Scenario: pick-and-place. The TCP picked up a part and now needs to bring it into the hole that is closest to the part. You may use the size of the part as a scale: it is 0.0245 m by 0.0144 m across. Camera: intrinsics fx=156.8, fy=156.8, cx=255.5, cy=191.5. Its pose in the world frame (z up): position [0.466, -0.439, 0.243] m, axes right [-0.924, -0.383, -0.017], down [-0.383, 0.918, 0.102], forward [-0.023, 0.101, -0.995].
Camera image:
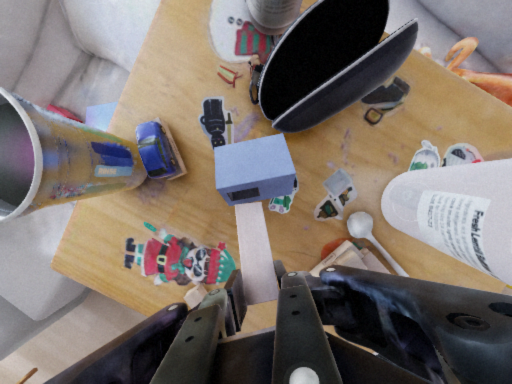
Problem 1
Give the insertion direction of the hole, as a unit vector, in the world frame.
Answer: [0.47, -0.70, -0.55]
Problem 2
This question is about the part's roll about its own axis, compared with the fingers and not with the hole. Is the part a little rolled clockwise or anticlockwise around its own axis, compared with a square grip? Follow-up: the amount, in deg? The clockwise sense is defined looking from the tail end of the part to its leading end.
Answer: 11 degrees clockwise
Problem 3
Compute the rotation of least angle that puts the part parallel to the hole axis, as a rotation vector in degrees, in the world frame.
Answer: [0, 0, 0]
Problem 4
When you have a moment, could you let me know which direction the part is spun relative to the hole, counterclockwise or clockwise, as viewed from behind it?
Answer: Clockwise
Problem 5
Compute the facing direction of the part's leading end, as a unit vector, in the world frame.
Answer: [0.47, -0.69, -0.55]
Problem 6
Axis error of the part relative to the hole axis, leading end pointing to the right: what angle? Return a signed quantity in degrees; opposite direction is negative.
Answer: 0
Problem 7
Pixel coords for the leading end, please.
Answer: [247, 206]
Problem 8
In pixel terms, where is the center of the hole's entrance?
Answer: [244, 194]
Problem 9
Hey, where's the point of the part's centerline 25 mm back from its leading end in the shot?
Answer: [251, 232]
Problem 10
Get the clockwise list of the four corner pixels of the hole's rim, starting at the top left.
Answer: [227, 193], [257, 187], [258, 195], [232, 200]
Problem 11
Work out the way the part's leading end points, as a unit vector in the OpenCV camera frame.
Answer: [-0.16, -0.87, 0.47]
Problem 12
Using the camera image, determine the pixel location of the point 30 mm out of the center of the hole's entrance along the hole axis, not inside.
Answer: [248, 224]
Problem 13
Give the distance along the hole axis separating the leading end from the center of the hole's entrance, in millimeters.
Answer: 12.1
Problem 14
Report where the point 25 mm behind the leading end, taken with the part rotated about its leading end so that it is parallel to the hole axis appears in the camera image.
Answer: [251, 232]
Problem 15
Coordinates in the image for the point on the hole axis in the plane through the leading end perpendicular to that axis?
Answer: [245, 205]
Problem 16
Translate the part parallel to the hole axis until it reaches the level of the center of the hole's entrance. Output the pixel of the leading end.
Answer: [246, 194]
